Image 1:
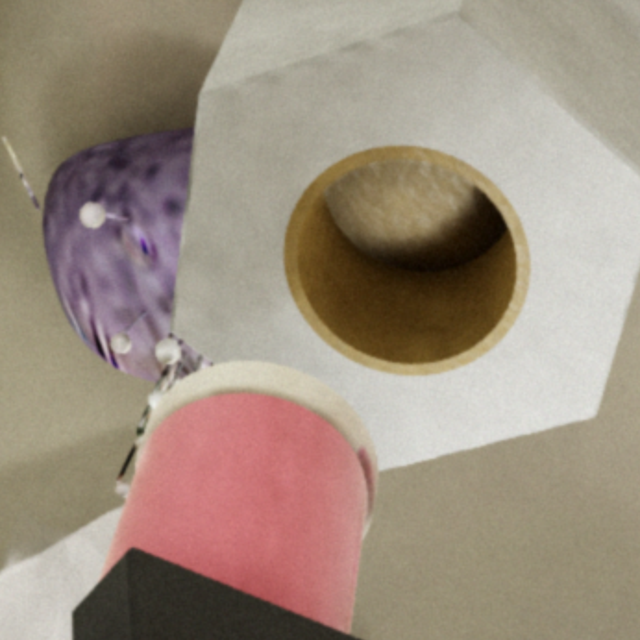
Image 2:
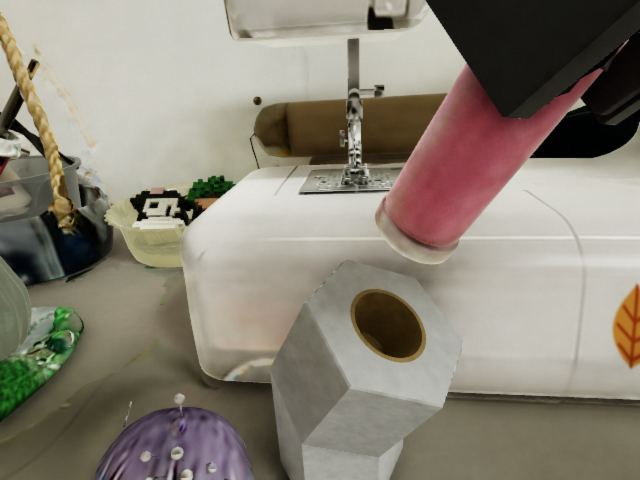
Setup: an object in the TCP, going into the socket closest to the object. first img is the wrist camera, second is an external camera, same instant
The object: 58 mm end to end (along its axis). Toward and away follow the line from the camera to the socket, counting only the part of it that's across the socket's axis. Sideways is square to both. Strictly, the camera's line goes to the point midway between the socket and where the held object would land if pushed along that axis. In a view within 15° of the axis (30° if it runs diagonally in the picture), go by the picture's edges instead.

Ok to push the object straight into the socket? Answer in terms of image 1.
No. Move the object 9.4 mm right and 4.6 mm towards the camera. Then guide it straight in.
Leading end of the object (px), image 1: (261, 461)
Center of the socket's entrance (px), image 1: (406, 265)
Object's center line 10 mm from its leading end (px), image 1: (245, 529)
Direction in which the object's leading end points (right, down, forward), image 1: [0.07, -0.59, 0.80]
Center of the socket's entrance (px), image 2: (388, 323)
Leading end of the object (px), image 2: (412, 232)
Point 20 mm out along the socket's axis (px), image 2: (422, 281)
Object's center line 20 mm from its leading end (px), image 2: (459, 166)
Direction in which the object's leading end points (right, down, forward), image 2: [-0.34, 0.67, 0.66]
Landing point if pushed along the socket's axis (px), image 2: (356, 312)
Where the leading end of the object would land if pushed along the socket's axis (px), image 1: (308, 284)
